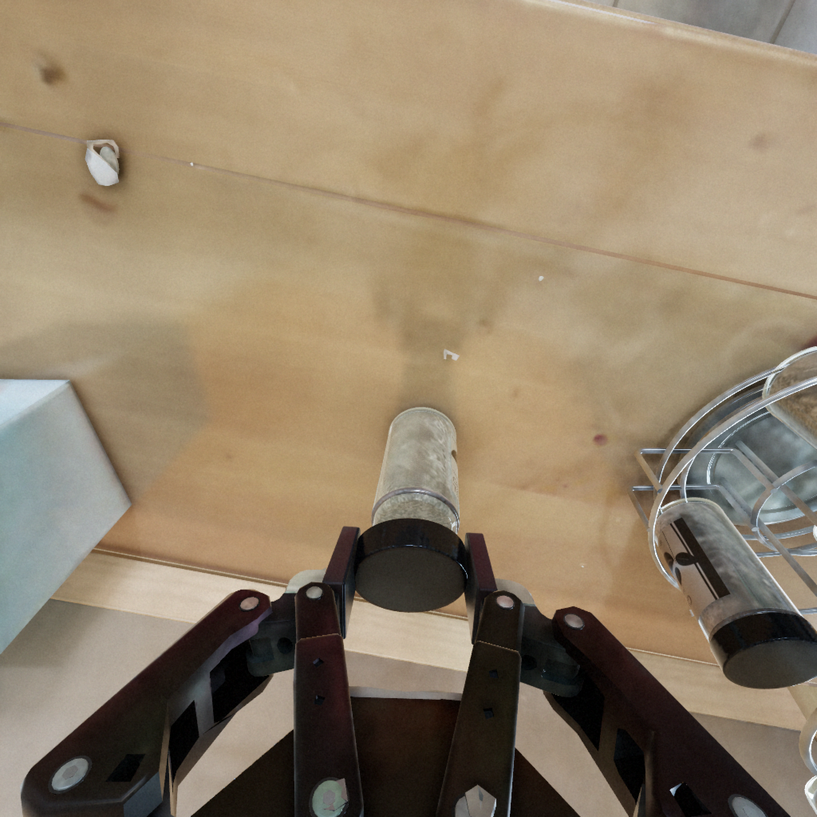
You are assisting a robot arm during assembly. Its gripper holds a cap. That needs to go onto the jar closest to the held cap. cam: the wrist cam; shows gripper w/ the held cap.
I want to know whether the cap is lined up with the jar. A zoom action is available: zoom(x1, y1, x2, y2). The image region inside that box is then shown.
zoom(290, 420, 490, 620)
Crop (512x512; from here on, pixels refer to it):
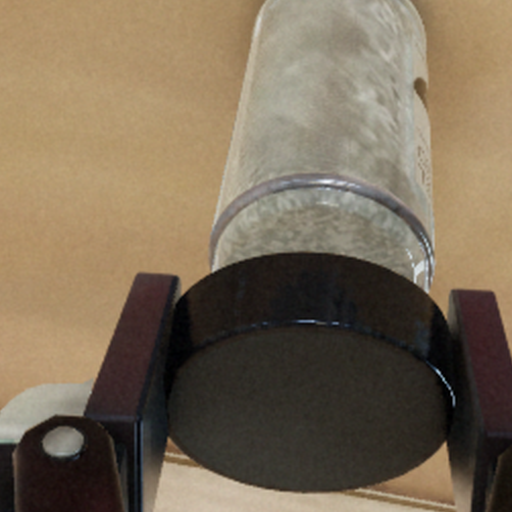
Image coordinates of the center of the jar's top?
(316, 311)
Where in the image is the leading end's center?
(307, 343)
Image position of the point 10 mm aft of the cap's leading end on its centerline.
(306, 402)
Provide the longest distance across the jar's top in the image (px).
223
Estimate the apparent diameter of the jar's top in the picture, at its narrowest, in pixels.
153
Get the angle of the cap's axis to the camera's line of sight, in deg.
55
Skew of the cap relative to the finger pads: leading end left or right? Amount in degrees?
1° left
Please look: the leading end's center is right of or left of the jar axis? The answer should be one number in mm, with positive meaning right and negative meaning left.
-1.0
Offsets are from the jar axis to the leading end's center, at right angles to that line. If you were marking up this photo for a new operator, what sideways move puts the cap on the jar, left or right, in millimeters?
Right, 1.0 mm
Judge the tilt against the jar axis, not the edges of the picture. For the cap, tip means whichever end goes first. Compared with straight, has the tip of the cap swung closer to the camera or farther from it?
closer
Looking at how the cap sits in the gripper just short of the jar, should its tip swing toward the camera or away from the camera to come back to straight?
Its tip should swing 5° away from the camera.
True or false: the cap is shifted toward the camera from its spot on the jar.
True
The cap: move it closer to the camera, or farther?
Farther
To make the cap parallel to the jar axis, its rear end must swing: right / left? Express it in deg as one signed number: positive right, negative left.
-3
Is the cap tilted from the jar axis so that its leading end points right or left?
left
